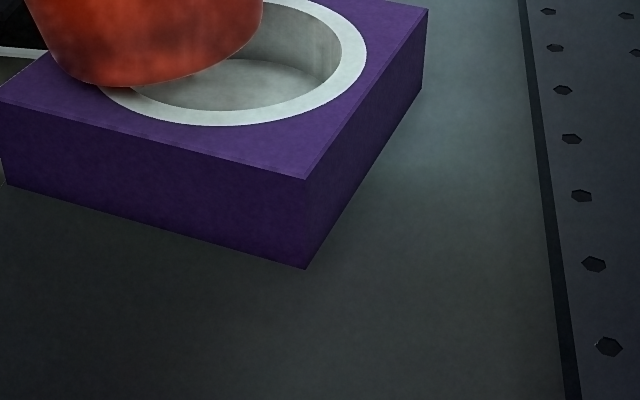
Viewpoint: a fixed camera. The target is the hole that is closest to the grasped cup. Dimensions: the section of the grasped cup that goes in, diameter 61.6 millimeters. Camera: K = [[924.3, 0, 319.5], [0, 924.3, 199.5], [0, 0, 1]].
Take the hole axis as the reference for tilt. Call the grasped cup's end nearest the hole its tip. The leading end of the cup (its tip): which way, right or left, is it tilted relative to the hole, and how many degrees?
Right, 8°
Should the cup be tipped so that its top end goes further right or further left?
right
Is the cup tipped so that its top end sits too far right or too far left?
left
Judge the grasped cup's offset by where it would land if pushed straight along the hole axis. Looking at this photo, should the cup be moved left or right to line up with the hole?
It should be moved right.
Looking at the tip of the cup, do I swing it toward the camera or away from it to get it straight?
Away
